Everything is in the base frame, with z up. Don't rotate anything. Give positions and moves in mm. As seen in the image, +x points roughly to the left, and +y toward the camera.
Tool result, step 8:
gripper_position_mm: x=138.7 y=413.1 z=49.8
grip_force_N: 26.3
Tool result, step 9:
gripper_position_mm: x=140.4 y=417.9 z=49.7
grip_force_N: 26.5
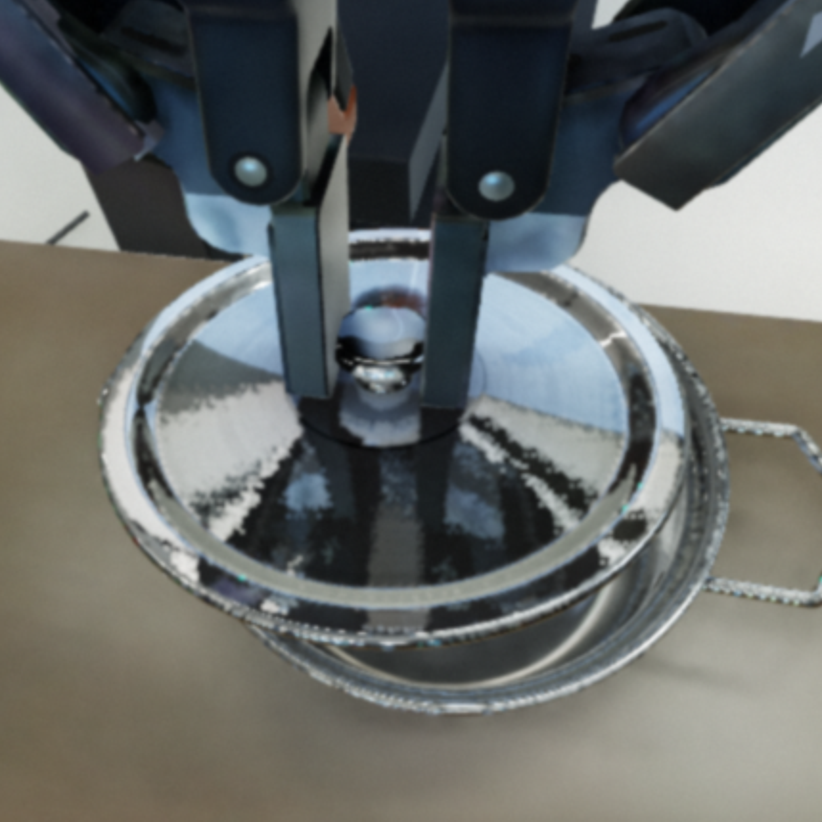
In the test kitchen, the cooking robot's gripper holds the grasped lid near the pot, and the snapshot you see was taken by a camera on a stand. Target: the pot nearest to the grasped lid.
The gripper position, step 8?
x=138.7 y=413.1 z=49.8
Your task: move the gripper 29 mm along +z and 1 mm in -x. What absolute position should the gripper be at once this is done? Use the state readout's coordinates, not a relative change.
x=139.4 y=417.9 z=78.7
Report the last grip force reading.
26.5 N
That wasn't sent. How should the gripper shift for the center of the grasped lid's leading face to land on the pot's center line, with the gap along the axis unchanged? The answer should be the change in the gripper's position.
x=-9.7 y=1.3 z=0.0
